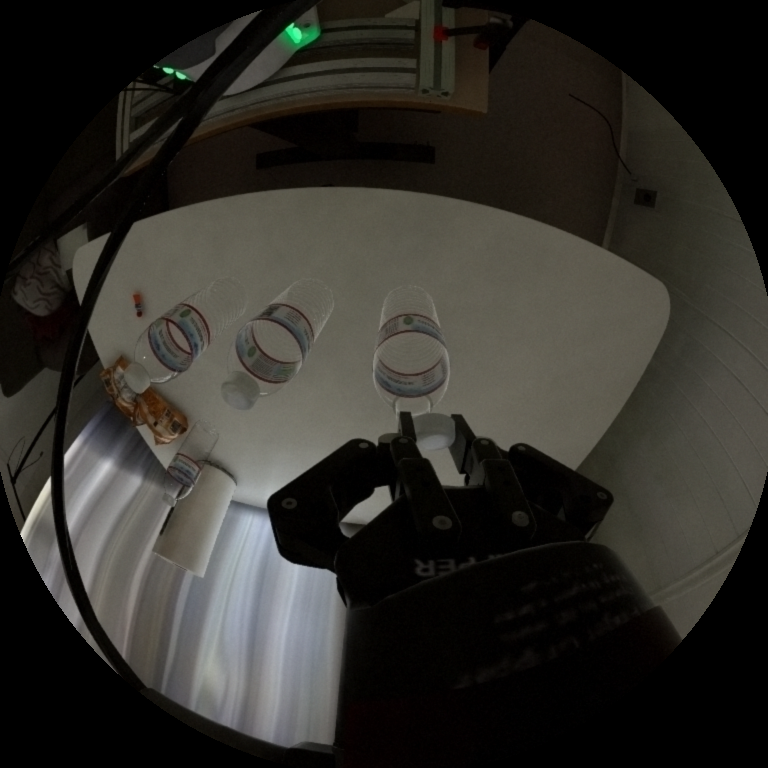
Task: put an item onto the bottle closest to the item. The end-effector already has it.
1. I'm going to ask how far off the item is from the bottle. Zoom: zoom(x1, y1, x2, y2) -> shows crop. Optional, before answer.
zoom(370, 340, 490, 460)
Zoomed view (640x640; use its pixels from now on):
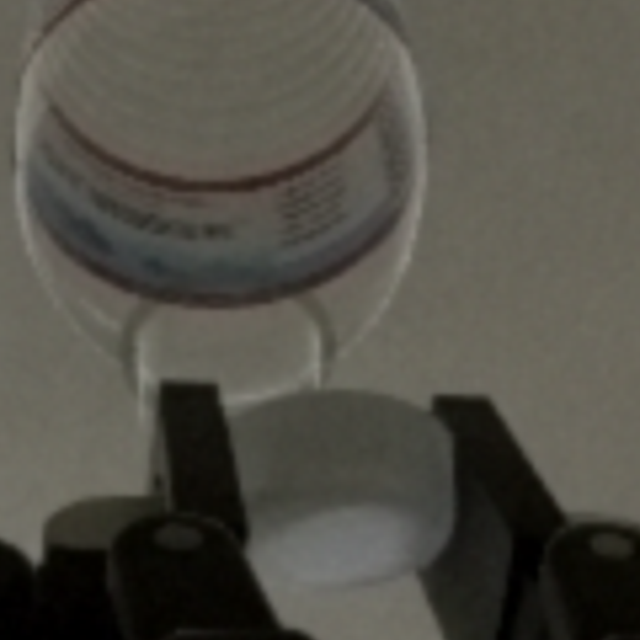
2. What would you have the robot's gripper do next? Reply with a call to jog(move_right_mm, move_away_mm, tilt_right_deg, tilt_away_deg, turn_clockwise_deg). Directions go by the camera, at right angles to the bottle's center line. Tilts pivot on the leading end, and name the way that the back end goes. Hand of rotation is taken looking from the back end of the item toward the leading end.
jog(-11.1, 2.4, 2, -14, 0)
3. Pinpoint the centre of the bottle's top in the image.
(230, 410)
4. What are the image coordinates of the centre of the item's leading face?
(328, 453)
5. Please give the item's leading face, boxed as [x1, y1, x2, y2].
[204, 387, 451, 511]
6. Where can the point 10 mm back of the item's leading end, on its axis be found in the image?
(332, 531)
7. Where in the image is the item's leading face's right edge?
(451, 446)
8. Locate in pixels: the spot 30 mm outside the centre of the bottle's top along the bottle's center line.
(238, 606)
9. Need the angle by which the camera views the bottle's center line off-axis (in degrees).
44.6 deg
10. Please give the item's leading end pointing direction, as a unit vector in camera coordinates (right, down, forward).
[0.05, -0.78, 0.62]
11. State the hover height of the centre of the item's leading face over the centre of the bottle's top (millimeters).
11 mm
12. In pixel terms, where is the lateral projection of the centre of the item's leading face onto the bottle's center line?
(233, 475)
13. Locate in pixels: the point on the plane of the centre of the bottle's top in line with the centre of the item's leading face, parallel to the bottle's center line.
(321, 388)
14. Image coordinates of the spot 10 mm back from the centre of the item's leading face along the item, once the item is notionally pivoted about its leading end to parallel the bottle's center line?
(335, 519)
